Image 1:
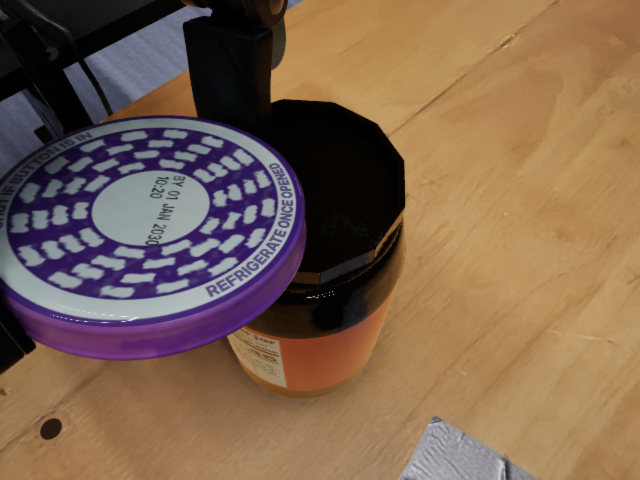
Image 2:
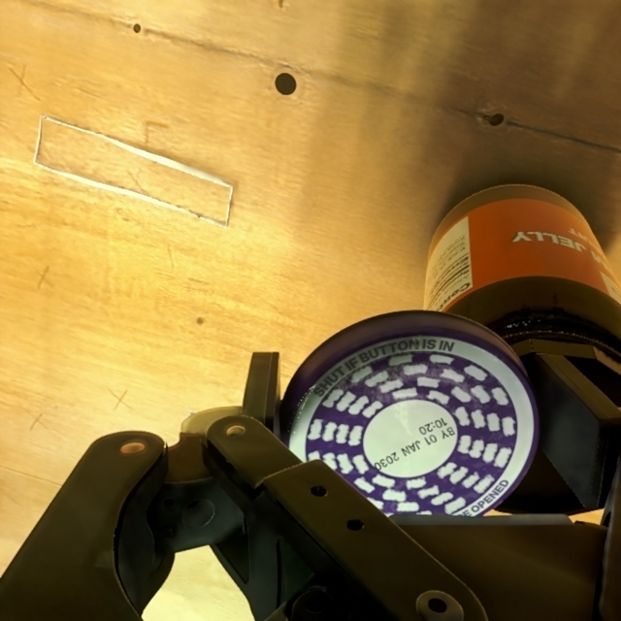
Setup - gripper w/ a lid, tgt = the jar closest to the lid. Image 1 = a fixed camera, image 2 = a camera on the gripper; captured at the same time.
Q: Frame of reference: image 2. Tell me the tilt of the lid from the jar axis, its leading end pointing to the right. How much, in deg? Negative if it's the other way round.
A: -14

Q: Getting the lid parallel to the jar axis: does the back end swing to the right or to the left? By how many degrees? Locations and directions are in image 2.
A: 14° left

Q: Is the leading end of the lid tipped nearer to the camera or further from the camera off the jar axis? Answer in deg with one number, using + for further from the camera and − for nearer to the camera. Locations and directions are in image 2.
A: 1

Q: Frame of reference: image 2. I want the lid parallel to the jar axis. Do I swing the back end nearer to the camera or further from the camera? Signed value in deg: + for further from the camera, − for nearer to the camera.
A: 1

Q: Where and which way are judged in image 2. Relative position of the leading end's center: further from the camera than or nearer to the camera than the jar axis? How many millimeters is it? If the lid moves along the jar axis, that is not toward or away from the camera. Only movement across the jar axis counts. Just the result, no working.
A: 17.9 mm nearer

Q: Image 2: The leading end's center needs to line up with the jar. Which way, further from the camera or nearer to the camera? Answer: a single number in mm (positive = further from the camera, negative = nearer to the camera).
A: 17.9
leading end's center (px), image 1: (157, 228)
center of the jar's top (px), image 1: (298, 176)
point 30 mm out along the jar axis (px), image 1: (294, 93)
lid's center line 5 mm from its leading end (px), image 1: (153, 211)
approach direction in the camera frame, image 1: [-0.01, 0.50, 0.87]
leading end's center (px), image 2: (405, 423)
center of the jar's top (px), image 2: (542, 442)
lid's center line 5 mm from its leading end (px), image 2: (408, 434)
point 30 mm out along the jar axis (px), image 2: (557, 523)
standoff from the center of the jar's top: 14.0 mm
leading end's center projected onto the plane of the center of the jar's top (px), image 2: (408, 392)
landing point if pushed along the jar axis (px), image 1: (173, 257)

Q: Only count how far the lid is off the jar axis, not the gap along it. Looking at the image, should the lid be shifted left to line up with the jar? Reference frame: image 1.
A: No

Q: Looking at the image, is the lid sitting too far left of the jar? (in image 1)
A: Yes

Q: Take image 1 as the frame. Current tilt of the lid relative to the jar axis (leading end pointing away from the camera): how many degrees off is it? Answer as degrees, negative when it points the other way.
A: -12

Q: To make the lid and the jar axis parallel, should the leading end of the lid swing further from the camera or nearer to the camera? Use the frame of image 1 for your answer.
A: further
